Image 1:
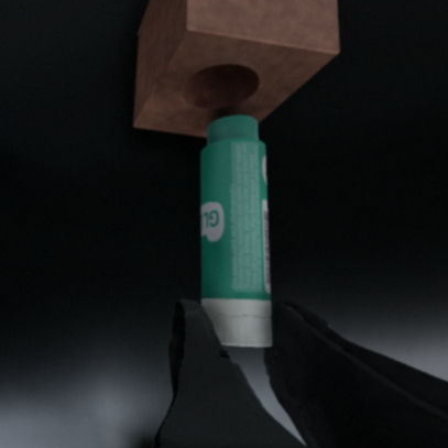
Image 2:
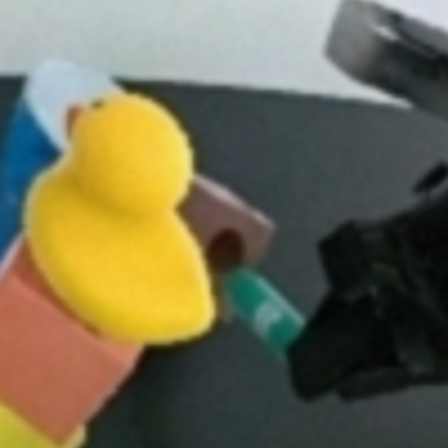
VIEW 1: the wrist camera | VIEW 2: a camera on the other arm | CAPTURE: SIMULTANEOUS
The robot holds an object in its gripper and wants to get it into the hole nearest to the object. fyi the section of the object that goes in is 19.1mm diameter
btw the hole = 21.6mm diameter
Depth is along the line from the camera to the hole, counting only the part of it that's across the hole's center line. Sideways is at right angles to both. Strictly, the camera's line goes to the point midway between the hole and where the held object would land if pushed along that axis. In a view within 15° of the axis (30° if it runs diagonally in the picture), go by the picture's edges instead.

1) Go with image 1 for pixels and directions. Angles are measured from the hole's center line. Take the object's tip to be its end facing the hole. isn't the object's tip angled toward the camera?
yes

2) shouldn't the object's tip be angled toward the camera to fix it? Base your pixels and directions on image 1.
no

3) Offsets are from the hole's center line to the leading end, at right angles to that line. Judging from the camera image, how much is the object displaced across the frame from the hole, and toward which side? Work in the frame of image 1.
3.7 mm toward the right

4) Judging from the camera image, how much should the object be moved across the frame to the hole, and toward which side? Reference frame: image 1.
3.7 mm toward the left

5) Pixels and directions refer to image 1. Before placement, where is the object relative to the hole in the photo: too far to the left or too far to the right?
It's too far to the right.

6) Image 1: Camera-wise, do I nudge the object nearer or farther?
nearer
